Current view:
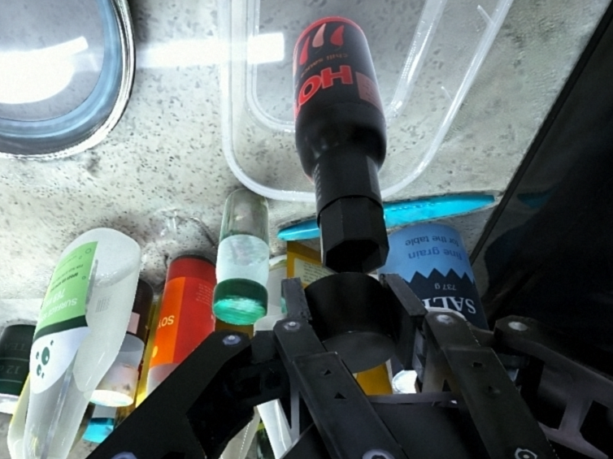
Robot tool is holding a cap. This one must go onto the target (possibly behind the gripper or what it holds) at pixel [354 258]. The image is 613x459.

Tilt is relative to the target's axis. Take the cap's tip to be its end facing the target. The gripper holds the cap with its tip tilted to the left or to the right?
The tip is tilted to the left.
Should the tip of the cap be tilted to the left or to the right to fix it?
The tip should be tilted to the right.
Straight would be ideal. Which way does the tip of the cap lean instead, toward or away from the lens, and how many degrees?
Away from the lens, 4.2°
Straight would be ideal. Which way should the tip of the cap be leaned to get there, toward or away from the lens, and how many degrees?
Toward the lens, 4.2°
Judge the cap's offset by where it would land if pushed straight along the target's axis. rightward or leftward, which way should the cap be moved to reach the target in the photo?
rightward
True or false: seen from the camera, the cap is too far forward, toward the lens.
True
